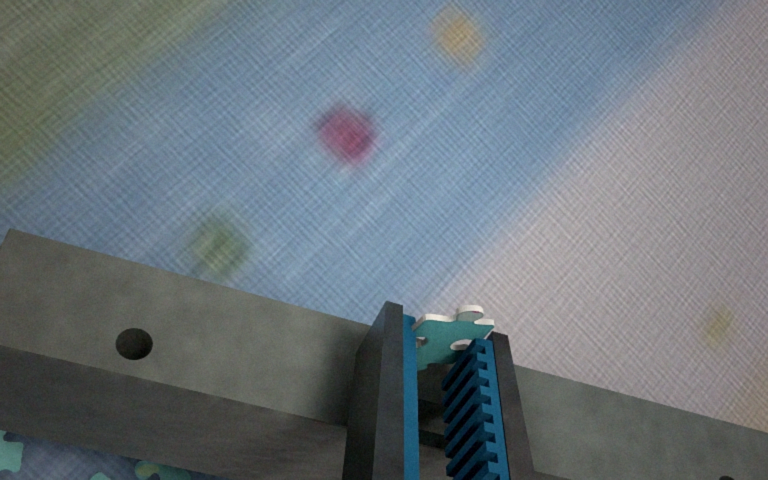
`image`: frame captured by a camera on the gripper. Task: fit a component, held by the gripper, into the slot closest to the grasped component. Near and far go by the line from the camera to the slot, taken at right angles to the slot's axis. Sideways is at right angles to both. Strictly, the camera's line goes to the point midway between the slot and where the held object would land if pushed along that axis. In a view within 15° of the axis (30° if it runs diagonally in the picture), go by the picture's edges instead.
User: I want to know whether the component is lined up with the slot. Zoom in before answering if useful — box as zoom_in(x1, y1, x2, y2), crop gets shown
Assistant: zoom_in(240, 90, 630, 480)
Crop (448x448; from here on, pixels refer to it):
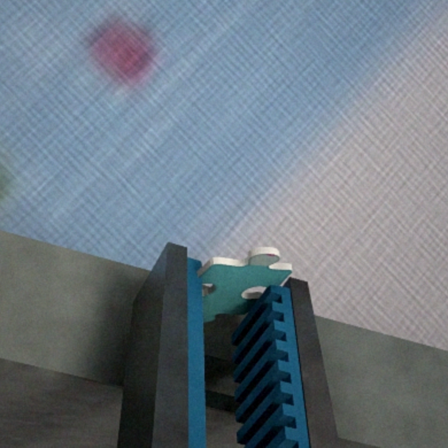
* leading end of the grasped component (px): [196, 319]
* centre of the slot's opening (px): [254, 383]
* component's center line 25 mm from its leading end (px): [255, 261]
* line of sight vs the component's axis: 33°
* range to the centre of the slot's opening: 16.7 cm
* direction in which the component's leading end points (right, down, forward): [-0.36, 0.51, 0.78]
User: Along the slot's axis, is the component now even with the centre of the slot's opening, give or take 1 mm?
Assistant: no
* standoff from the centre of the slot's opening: 0.36 cm
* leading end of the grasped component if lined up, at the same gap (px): [263, 376]
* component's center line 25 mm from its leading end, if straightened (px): [253, 252]
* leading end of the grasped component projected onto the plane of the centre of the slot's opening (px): [189, 327]
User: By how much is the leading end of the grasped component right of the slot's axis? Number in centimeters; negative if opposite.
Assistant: -1.59
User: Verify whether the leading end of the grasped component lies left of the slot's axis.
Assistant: yes
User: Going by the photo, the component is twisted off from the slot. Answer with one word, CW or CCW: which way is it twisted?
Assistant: CCW
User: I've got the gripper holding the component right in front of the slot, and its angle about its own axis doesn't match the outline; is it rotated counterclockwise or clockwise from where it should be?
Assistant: It's rotated 12° counterclockwise from where it should be.
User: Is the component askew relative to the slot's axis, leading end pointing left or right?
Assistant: left
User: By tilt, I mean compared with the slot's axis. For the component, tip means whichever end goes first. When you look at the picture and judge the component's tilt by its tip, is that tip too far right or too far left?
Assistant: The tip is too far left.
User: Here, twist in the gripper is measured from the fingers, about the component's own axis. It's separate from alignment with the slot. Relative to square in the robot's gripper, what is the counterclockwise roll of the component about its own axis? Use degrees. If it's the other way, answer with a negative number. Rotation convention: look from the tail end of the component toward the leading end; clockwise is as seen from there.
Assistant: +12
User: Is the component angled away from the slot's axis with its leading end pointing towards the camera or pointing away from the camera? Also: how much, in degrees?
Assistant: away, 2°
